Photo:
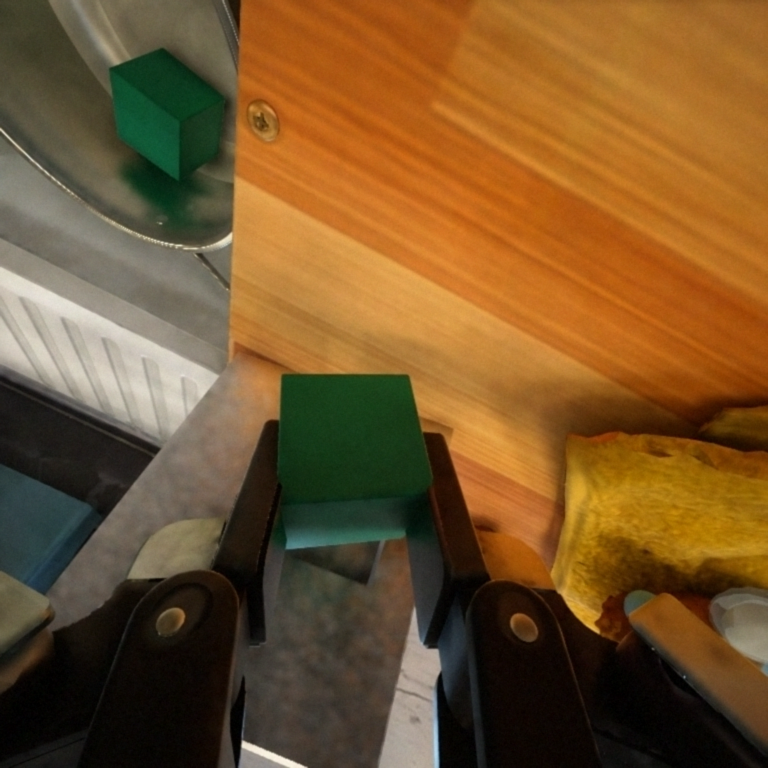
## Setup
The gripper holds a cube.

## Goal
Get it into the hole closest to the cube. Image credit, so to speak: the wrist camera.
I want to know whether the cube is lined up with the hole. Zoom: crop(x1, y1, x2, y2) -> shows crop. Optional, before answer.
crop(180, 410, 440, 670)
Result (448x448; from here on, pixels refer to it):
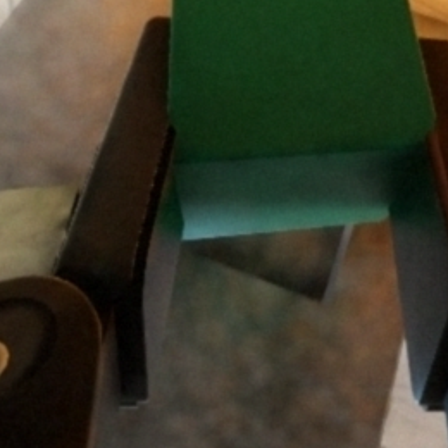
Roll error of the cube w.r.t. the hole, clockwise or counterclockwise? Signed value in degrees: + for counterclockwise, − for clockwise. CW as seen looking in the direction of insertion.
25
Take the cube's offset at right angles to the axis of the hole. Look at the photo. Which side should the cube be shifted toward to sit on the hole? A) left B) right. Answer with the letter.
B
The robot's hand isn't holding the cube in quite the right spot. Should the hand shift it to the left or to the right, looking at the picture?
It should shift it to the right.
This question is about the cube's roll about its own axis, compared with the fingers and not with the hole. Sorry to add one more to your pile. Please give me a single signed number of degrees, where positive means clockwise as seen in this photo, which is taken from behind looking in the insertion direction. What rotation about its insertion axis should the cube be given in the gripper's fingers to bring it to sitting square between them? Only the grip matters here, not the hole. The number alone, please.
8
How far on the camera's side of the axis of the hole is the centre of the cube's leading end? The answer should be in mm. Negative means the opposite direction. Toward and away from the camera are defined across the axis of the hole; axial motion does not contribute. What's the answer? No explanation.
-2.4
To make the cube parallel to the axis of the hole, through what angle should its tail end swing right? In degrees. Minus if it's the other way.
-1
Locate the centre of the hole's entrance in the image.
(272, 174)
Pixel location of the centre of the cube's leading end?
(276, 131)
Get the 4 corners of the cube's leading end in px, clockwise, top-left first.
(179, 49), (356, 44), (385, 221), (175, 241)
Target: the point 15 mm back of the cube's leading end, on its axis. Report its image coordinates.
(286, 86)
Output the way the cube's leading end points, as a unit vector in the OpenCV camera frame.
[-0.18, 0.61, 0.77]
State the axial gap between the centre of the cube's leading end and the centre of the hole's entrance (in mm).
12.3
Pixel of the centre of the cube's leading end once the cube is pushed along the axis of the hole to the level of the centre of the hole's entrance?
(271, 159)
